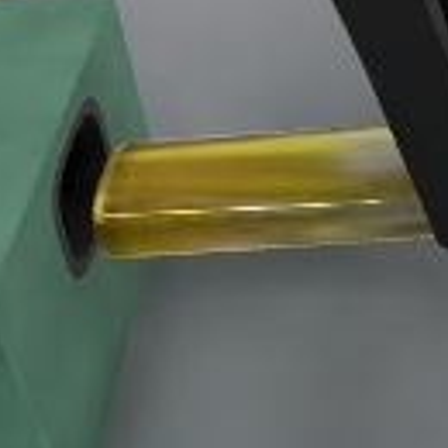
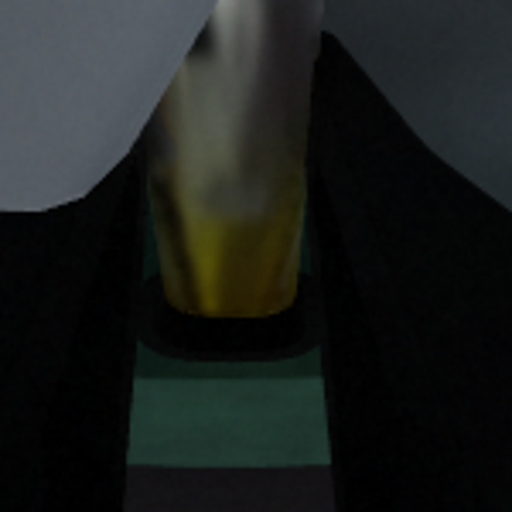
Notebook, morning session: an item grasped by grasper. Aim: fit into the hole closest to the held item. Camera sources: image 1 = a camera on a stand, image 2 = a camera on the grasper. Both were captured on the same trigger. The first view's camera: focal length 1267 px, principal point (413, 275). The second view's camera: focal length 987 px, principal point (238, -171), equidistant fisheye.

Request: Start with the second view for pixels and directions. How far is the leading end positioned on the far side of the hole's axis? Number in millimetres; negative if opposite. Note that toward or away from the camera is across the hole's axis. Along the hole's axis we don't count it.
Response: 2.6
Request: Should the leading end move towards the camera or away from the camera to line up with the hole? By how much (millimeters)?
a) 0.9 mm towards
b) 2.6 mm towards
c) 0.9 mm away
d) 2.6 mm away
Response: b
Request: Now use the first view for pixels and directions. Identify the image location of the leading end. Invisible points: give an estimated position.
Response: (107, 199)
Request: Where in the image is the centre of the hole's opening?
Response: (85, 185)
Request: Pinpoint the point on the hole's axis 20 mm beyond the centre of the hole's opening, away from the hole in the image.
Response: (224, 174)
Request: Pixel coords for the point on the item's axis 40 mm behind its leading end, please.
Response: (385, 180)
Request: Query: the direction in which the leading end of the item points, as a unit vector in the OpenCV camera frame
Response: [-1.00, 0.06, 0.07]
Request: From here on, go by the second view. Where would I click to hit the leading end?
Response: (230, 292)
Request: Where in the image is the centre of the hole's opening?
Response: (230, 312)
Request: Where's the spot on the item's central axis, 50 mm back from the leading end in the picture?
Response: (225, 123)
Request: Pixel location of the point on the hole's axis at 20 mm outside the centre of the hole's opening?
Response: (226, 259)
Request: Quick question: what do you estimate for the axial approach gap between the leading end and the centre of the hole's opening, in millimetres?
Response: 2.5 mm
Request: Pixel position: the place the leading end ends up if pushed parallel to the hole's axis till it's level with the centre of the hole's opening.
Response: (231, 298)
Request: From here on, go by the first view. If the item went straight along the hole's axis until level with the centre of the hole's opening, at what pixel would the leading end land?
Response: (90, 200)
